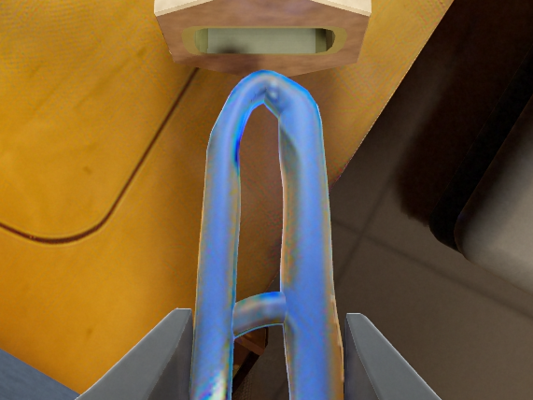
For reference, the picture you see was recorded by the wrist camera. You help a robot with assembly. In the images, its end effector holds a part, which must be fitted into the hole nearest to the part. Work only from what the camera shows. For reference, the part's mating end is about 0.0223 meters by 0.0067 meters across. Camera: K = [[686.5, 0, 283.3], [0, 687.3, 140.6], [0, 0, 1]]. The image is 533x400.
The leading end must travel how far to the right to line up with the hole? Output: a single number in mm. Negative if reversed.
0

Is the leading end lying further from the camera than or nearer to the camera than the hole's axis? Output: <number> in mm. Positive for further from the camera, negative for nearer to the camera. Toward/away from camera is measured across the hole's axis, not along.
-3

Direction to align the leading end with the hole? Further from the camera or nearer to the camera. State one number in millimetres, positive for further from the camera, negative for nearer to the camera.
3

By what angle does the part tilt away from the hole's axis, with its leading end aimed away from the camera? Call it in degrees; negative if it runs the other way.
4

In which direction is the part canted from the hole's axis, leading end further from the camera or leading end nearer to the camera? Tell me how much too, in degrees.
Further, 4°
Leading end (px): (266, 74)
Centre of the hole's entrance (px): (264, 41)
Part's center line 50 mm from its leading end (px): (262, 348)
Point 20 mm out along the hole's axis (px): (263, 138)
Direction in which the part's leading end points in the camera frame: [0.00, -0.94, 0.33]
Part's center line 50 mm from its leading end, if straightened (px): (264, 348)
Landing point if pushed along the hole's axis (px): (266, 35)
